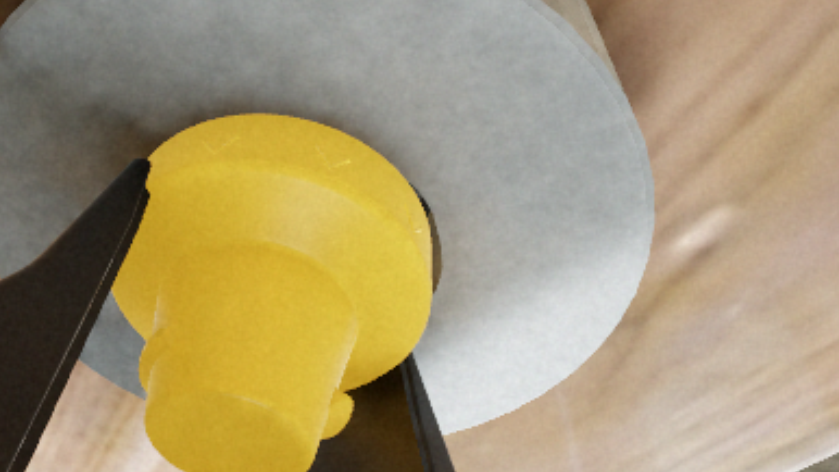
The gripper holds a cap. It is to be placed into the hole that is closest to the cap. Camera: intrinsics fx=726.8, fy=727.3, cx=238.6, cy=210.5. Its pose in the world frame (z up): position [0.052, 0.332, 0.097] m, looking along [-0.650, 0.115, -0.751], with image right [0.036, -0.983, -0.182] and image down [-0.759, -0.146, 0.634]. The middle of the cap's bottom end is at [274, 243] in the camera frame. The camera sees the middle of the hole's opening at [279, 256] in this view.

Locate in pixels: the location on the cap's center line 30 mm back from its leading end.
[228, 439]

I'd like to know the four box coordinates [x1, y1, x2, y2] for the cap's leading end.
[128, 114, 430, 344]

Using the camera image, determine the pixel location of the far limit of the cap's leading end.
[254, 339]

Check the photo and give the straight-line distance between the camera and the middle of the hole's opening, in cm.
10.1 cm

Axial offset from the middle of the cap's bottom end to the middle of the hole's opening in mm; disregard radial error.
2 mm

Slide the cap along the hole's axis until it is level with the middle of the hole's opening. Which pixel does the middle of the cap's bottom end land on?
[276, 234]

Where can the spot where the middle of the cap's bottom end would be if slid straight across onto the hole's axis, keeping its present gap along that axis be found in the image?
[277, 265]

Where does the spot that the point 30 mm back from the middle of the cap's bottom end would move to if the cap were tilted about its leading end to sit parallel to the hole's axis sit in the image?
[231, 440]

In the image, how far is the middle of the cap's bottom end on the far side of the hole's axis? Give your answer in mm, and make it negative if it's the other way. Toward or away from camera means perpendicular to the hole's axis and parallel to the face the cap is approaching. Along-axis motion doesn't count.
-4

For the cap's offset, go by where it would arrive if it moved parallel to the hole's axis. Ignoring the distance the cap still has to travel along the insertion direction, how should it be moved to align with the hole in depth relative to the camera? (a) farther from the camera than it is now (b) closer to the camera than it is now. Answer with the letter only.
a

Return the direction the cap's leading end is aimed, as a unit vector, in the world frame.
[0.00, -0.01, -1.00]

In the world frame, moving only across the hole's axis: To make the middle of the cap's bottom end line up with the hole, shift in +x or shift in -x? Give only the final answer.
-x

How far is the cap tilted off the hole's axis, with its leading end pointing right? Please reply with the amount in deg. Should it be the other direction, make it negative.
1

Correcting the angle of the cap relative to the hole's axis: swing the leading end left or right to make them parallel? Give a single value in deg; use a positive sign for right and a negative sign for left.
-1

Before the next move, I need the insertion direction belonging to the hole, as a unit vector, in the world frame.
[0.00, 0.00, -1.00]
